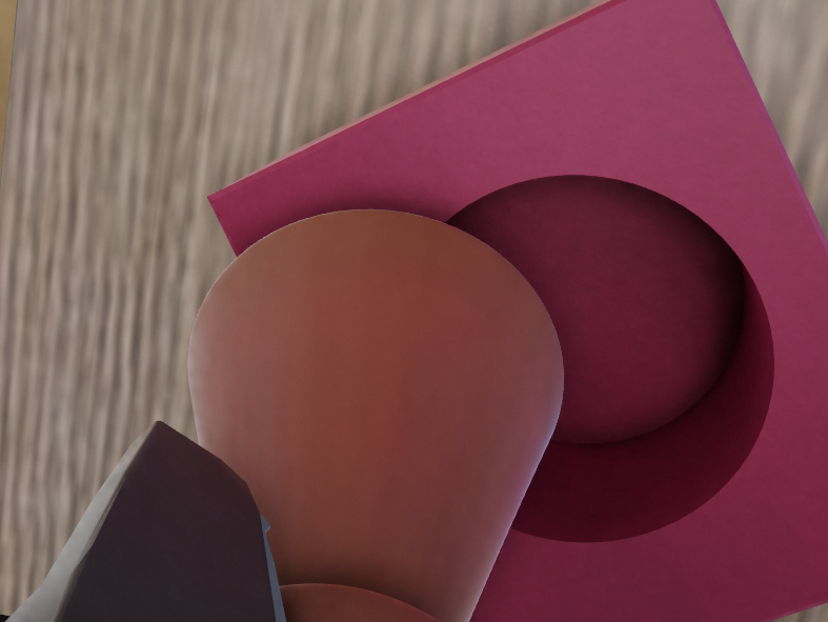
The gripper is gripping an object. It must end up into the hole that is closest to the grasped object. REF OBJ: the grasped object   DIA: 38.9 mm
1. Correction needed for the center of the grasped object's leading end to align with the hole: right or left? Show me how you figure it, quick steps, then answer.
Leading end at (373, 373), hole at (573, 363)
Gap along the axis ≈ 7.8 mm
Pushed straight in, it lands at (386, 352)
Its miss has a component of 179.4 px left
Scale that way ≈ 9.3 px/mm
Offset = 179.4 / 9.3 = 19.3 mm
Answer: right

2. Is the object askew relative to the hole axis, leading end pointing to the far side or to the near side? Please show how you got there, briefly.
Leading end at (373, 373)
30 mm back along its center line: (352, 565)
If it were straight, that would be at (309, 480)
The difference has a component of 69.7 px to the far side
At about 11.02 px/mm, that's 69.7 / 11.02 = 6.3 mm
Its rear end leans asin(6.3 / 30) = 12° that way, so its leading end points to the near side
Answer: near side

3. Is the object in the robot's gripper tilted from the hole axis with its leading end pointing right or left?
left

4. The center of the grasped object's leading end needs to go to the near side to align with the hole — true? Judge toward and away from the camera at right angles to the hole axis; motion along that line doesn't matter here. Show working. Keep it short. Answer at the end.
Leading end at (373, 373), hole at (573, 363)
Gap along the axis ≈ 7.8 mm
Pushed straight in, it lands at (386, 352)
Its miss has a component of 54.2 px to the far side
Scale that way ≈ 8.78 px/mm
Offset = 54.2 / 8.78 = 6.2 mm
Answer: yes
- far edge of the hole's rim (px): (511, 528)
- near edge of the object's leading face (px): (432, 214)
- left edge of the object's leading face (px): (194, 326)
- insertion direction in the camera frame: [0.23, -0.18, 0.96]
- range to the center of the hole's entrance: 14.1 cm
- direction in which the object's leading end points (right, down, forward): [0.11, -0.43, 0.90]
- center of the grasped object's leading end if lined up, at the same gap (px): (570, 385)
